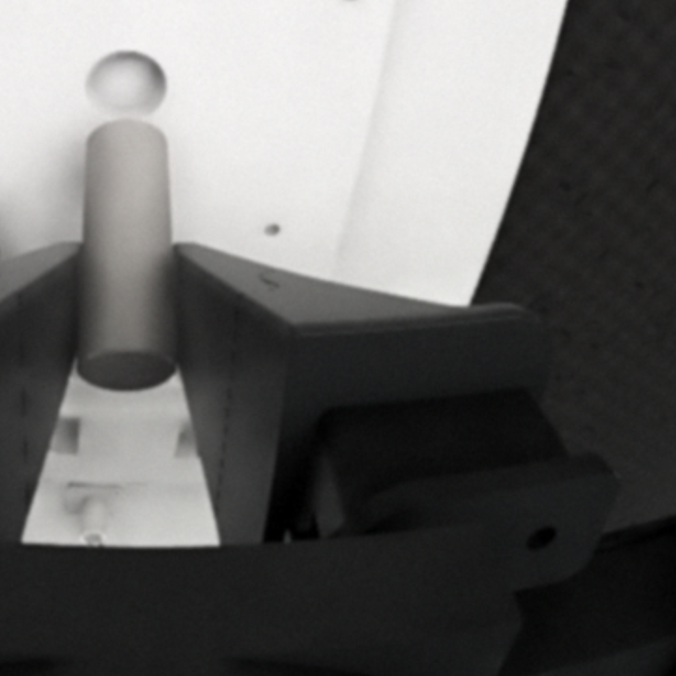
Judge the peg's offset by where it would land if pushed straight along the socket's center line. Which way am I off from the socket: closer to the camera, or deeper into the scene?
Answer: Deeper into the scene.
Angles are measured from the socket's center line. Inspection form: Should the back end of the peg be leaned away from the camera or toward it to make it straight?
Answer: The back end should be leaned 16° toward the camera.
